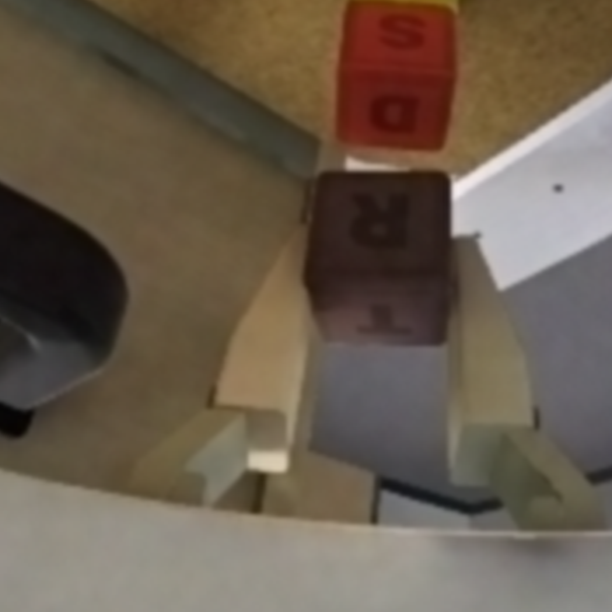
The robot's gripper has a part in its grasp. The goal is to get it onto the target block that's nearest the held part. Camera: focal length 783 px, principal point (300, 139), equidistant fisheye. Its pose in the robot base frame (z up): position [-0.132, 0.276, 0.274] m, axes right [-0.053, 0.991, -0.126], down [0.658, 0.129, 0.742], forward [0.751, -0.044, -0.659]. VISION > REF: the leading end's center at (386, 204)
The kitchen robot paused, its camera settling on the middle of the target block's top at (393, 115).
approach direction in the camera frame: [0.13, -0.74, 0.66]
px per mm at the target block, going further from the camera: 2.4
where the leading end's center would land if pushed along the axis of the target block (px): (392, 115)

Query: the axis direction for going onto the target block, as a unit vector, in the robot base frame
[0.00, 0.00, -1.00]

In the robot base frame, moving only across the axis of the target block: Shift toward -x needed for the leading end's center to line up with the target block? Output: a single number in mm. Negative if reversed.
0.2

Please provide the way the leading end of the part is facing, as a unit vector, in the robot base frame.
[-0.03, -0.01, -1.00]

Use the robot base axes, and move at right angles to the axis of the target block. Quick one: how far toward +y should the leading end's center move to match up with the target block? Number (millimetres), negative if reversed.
0.2

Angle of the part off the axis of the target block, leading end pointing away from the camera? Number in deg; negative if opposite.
-2

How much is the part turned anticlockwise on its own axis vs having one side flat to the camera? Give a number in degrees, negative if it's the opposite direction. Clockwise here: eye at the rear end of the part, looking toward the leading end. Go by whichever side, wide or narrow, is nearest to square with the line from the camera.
5

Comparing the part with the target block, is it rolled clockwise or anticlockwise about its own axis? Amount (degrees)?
7° anticlockwise

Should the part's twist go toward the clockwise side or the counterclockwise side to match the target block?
clockwise

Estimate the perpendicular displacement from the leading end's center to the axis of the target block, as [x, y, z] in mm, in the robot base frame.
[-0.2, 0.2, 0.0]
